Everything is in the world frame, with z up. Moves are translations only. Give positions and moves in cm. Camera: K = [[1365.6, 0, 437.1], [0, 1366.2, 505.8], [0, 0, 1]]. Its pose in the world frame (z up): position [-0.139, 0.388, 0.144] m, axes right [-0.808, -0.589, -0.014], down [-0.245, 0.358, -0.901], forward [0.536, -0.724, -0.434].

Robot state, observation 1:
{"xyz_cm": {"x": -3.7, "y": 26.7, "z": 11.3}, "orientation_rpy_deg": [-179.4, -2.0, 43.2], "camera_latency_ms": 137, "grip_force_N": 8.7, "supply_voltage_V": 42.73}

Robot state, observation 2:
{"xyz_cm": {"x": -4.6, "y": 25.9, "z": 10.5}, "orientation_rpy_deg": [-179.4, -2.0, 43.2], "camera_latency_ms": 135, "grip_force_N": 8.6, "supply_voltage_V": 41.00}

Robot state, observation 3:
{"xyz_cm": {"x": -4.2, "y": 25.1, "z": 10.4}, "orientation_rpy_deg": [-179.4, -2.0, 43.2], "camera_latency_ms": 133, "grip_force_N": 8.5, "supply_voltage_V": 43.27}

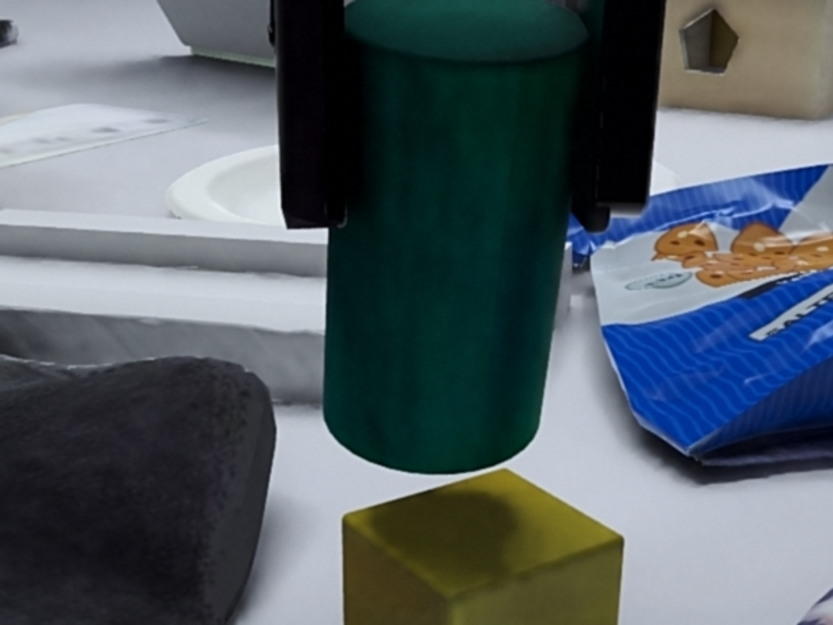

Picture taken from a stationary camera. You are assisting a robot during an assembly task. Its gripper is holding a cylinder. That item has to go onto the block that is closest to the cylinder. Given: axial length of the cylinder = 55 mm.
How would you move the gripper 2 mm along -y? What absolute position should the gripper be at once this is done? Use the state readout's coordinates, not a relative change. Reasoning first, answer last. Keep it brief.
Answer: Now at {"x": -4.2, "y": 25.1, "z": 10.4}
Move by {"x": 0.0, "y": -0.2, "z": 0.0}
x: -4.2 + 0.0 = -4.2
y: 25.1 - 0.2 = 24.9
z: 10.4 + 0.0 = 10.4
Final answer: {"x": -4.2, "y": 24.9, "z": 10.4}
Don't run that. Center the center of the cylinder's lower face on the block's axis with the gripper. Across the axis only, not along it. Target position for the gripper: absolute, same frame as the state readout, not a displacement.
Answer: {"x": -5.1, "y": 25.2, "z": 10.4}
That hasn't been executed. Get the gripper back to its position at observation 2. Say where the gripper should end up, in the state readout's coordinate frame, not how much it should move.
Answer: {"x": -4.6, "y": 25.9, "z": 10.5}
